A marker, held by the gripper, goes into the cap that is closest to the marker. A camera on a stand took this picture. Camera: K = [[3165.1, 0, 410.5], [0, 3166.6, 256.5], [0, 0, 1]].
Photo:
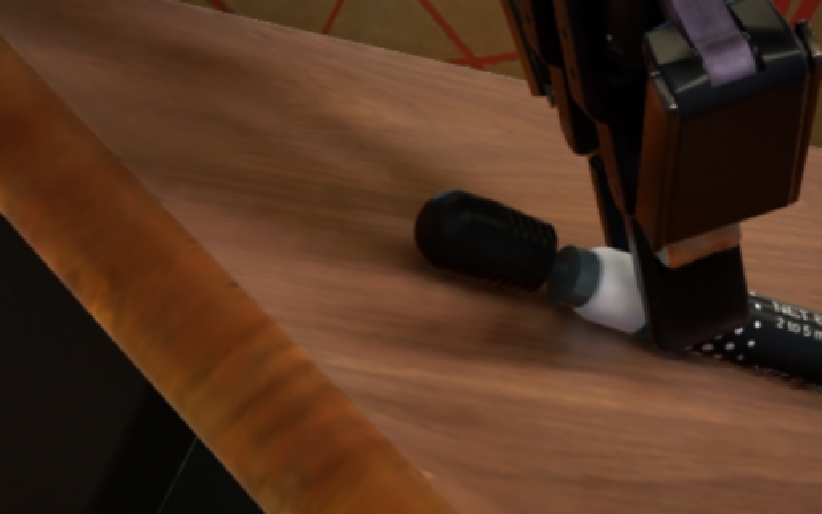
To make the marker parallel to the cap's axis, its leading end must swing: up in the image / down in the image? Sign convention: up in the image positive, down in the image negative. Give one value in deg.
+0.6

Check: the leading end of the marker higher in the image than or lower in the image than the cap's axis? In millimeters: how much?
lower, 1.5 mm

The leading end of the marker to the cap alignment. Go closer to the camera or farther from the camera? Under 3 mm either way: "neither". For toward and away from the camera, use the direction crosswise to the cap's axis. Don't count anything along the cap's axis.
neither

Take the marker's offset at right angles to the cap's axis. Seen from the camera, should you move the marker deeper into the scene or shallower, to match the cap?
Shallower
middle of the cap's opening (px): (537, 257)
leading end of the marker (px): (549, 269)
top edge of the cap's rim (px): (547, 225)
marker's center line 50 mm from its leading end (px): (735, 326)
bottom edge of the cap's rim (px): (526, 289)
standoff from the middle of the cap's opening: 4.3 mm
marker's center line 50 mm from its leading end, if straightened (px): (735, 328)
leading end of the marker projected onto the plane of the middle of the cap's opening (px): (532, 263)
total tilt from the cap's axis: 0.6°
